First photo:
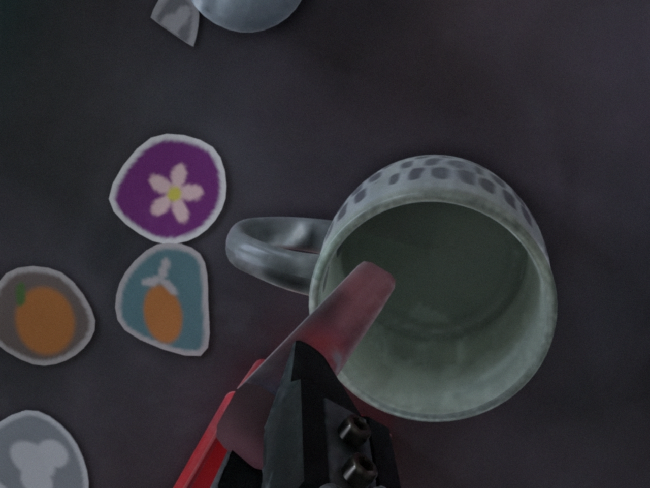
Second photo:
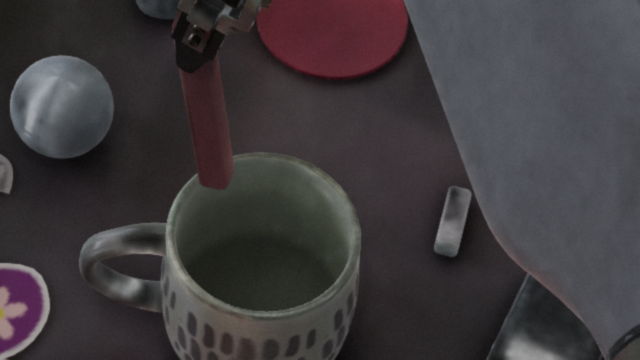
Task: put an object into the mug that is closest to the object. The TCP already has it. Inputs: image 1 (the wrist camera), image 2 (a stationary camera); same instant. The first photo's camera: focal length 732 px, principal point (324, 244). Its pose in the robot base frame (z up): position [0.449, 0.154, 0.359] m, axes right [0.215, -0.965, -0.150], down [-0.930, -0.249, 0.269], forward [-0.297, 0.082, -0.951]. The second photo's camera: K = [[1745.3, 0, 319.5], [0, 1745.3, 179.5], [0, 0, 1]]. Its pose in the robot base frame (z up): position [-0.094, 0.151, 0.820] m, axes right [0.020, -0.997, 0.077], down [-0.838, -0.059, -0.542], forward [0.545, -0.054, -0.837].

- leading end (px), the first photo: (369, 287)
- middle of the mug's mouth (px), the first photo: (429, 312)
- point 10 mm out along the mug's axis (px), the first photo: (429, 321)
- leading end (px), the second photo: (216, 174)
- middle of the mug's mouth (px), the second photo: (264, 232)
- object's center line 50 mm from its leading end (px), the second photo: (206, 110)
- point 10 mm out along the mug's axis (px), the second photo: (265, 221)
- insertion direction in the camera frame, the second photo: [-0.08, 0.54, 0.84]
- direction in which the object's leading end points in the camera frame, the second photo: [0.05, 0.58, 0.81]
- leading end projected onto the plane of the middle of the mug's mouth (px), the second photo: (215, 206)
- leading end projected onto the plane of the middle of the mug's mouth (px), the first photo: (376, 263)
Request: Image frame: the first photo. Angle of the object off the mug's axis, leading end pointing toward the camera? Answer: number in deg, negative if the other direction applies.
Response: -3.4
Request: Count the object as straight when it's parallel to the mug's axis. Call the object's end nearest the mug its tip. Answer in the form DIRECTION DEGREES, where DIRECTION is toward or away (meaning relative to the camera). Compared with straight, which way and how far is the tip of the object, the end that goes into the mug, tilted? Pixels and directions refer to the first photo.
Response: away 3.4
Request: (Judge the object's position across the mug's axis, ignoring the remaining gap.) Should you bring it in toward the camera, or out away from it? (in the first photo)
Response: Out away from it
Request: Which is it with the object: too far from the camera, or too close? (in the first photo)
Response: Too close to the camera, 16.2 mm.
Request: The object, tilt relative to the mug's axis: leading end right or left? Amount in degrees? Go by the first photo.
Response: right, 6.9°
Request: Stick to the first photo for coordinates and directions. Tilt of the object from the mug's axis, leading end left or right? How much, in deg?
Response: right, 6.9°
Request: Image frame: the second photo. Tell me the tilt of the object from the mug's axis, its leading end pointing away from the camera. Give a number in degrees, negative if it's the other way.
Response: -2.4
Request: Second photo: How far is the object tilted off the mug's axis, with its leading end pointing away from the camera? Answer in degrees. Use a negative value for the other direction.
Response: -2.4
